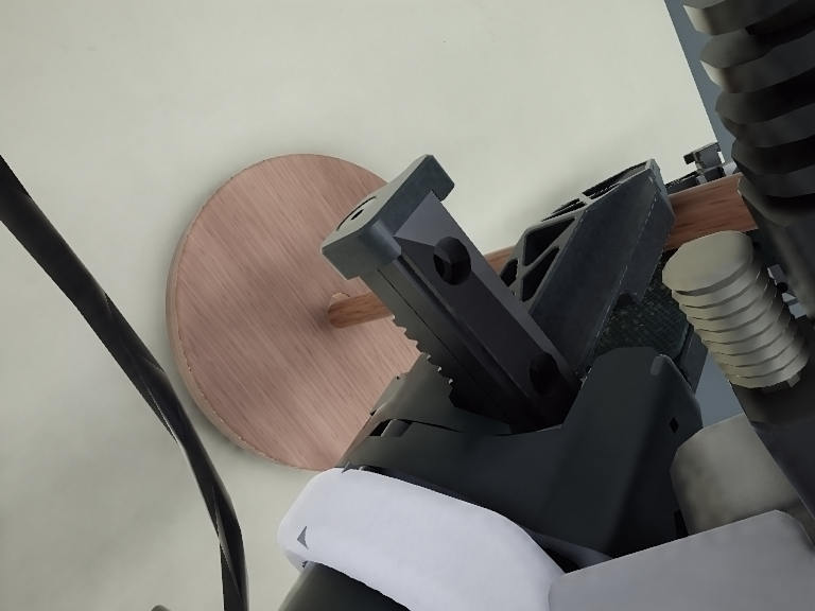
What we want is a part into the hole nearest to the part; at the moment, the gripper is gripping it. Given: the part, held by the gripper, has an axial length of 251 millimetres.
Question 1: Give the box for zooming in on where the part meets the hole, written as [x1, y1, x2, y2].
[280, 260, 400, 380]
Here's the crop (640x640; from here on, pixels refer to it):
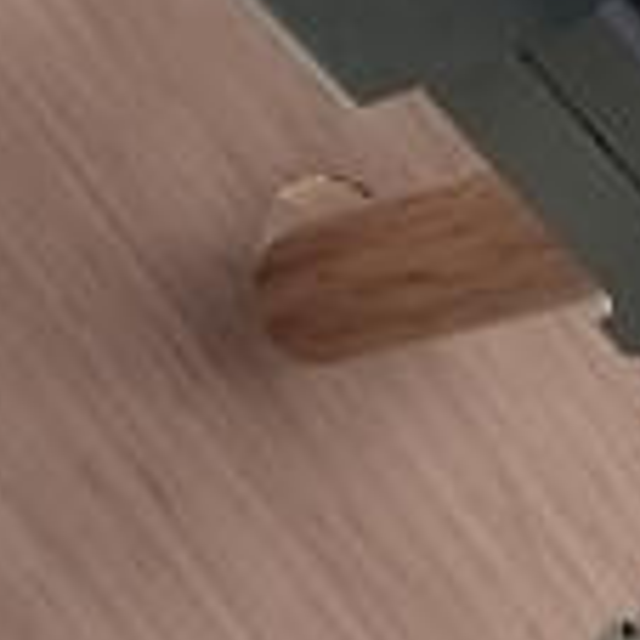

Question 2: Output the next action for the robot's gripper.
Shift the part 3.5 mm up in the image and 8.2 mm away from the camera. Then guide it straight in.
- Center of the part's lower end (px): (314, 296)
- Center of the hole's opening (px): (330, 248)
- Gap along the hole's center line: 8.3 mm
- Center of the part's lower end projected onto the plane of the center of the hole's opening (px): (263, 311)
